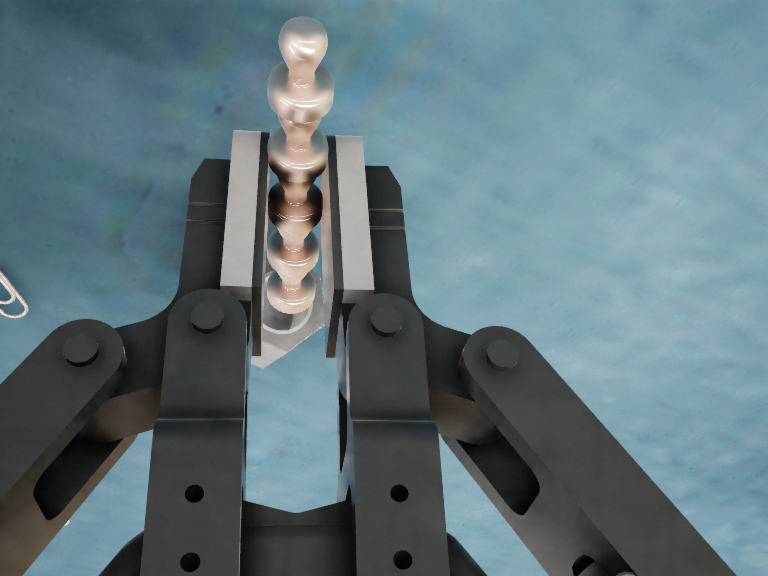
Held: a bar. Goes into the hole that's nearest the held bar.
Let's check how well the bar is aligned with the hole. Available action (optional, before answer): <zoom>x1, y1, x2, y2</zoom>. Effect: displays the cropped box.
<zoom>200, 140, 400, 340</zoom>
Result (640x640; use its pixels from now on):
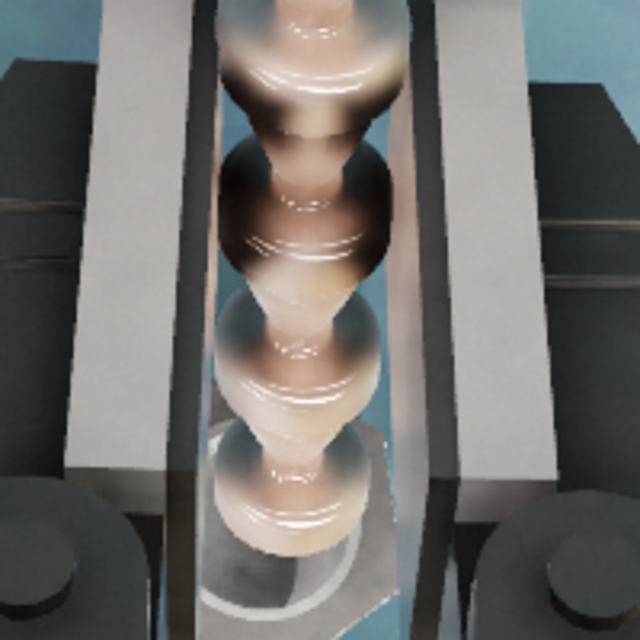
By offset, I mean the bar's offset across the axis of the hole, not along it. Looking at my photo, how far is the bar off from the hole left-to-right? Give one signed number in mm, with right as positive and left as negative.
+0.9 mm
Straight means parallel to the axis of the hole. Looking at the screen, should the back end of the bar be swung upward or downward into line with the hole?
downward
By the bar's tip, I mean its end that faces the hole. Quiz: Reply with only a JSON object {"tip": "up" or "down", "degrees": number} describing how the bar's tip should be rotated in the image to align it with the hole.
{"tip": "up", "degrees": 18}
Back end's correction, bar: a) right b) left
a
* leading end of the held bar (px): (291, 493)
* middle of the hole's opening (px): (260, 518)
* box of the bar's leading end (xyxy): [214, 428, 367, 560]
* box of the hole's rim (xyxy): [168, 428, 349, 609]
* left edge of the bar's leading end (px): (214, 495)
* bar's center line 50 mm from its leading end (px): (312, 44)
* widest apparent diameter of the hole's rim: 186 px
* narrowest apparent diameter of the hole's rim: 176 px
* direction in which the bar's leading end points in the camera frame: [-0.11, 0.52, 0.85]
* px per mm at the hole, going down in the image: 13.3
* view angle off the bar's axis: 31°
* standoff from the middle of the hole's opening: 5.9 mm
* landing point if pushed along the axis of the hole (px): (272, 510)
